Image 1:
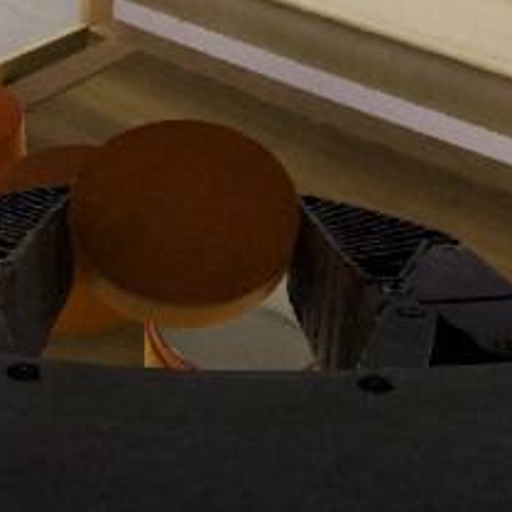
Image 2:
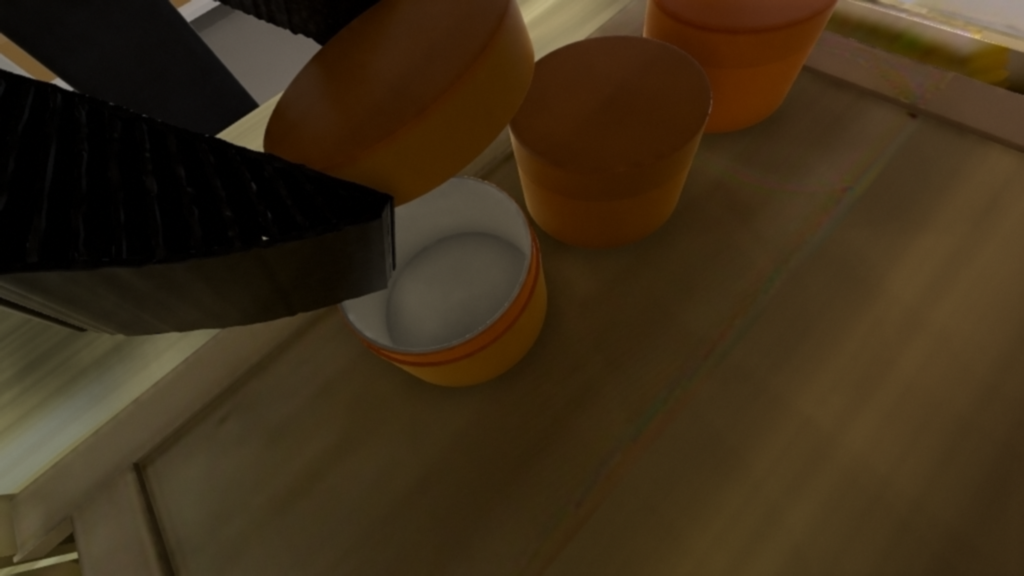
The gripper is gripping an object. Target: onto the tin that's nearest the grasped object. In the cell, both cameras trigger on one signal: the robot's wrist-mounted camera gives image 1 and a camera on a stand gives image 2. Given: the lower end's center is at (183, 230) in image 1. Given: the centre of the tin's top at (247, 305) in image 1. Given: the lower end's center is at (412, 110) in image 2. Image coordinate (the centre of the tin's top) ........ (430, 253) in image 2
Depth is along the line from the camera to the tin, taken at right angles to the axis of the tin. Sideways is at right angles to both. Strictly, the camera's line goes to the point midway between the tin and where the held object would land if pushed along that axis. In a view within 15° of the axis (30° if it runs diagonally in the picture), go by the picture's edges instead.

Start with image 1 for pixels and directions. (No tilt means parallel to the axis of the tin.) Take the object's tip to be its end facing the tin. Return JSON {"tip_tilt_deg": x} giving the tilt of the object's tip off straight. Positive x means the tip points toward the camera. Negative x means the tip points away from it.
{"tip_tilt_deg": -15}
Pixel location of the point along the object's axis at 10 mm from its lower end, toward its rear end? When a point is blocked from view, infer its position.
(184, 206)
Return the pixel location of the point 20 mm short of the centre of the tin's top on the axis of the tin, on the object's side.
(256, 251)
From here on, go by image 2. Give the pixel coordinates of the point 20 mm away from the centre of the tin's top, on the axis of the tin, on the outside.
(394, 200)
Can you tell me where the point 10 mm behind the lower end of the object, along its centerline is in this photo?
(378, 63)
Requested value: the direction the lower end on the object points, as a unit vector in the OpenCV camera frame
[0.39, 0.46, 0.79]
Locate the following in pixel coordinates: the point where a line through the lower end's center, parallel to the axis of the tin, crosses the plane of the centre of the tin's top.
(450, 194)
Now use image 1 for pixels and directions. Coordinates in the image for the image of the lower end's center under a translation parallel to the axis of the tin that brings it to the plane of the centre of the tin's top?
(177, 302)
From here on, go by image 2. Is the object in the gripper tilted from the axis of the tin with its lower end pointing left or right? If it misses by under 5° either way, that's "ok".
right
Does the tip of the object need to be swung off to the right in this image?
No.
